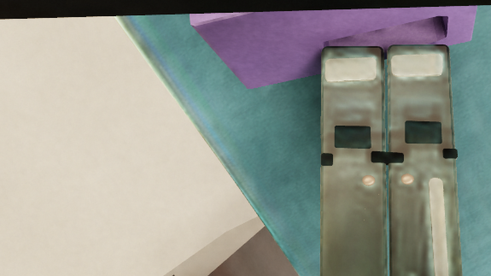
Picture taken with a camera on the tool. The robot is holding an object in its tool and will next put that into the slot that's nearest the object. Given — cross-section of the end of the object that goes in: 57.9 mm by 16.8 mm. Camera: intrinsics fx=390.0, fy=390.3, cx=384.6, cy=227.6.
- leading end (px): x=385, y=53
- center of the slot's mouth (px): x=384, y=41
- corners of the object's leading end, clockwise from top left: x=322, y=44, x=448, y=41, x=443, y=61, x=327, y=63
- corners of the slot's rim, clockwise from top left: x=317, y=43, x=448, y=13, x=446, y=39, x=327, y=65
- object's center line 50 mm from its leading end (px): x=386, y=156
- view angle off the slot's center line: 55 degrees
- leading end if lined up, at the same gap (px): x=386, y=50
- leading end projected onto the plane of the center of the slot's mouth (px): x=383, y=44
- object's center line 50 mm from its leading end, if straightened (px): x=404, y=154
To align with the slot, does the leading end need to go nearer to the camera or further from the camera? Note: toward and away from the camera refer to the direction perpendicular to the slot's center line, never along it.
nearer
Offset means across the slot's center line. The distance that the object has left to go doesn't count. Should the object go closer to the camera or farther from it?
Closer
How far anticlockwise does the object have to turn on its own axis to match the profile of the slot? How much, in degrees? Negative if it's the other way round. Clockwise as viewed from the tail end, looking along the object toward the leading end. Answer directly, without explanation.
5
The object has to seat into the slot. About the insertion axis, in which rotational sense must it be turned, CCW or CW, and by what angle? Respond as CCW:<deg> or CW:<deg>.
CCW:5
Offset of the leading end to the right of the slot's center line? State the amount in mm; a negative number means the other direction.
-0.6
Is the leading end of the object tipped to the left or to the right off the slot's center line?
right
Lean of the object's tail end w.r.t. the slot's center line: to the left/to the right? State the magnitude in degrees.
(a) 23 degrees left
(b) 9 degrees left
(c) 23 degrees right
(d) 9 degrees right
b
